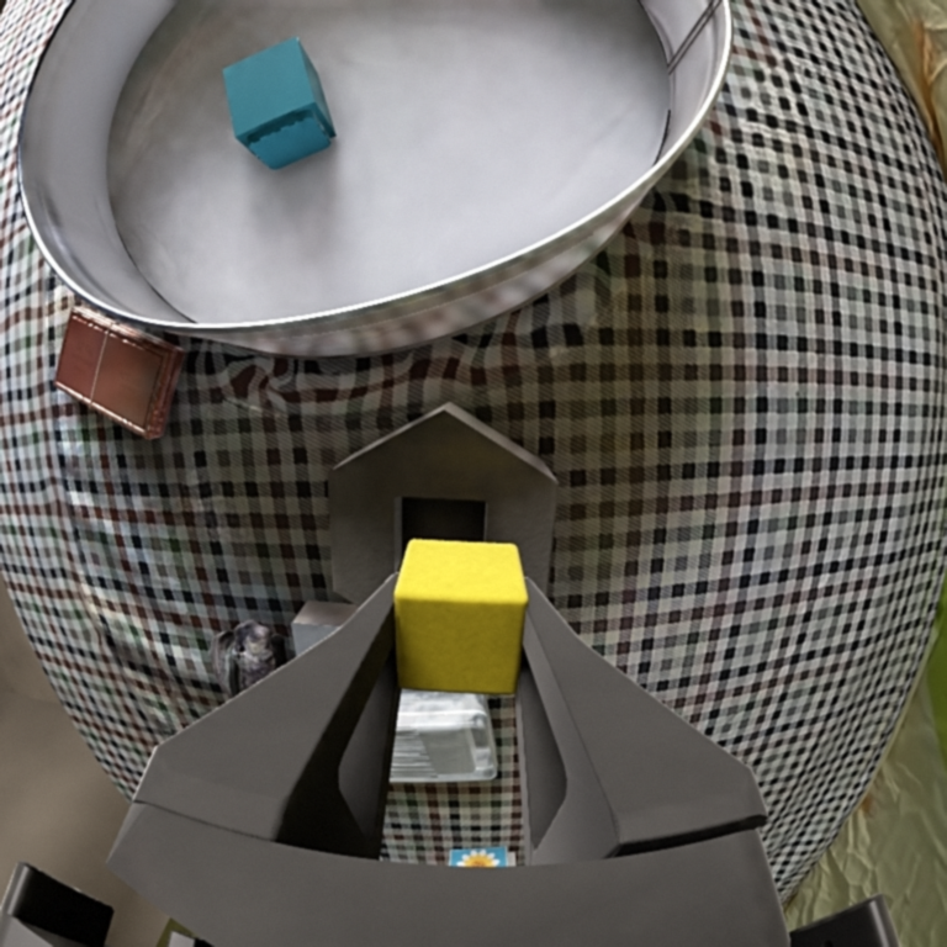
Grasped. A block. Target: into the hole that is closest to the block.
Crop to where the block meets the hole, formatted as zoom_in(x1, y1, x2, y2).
zoom_in(300, 390, 590, 680)
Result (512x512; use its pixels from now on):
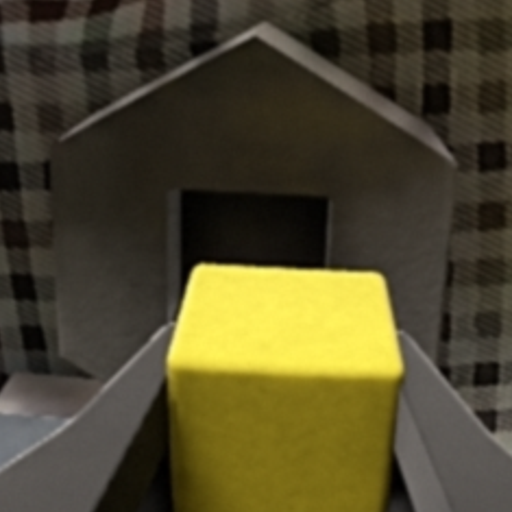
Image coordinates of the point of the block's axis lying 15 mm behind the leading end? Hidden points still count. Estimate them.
(282,404)
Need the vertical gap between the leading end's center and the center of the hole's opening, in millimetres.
34.8 mm
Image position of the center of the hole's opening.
(247,269)
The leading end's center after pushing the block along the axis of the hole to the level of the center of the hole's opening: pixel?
(290,266)
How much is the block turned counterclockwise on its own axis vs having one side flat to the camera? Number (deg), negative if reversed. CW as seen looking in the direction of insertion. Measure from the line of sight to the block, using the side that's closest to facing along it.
1
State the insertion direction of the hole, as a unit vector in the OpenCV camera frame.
[0.00, -0.22, 0.98]
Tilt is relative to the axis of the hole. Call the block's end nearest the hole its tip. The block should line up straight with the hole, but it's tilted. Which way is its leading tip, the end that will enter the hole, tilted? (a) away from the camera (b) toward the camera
b
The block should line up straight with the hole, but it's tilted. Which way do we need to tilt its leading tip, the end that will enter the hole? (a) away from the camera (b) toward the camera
a
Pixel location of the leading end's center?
(285,348)
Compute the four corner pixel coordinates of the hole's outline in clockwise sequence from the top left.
(167,188), (332,196), (324,345), (168,337)
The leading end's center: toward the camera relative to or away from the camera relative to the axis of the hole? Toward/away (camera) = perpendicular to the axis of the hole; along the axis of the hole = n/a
toward
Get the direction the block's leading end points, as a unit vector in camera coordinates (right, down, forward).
[0.01, -0.28, 0.96]
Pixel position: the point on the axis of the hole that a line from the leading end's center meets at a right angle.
(230,352)
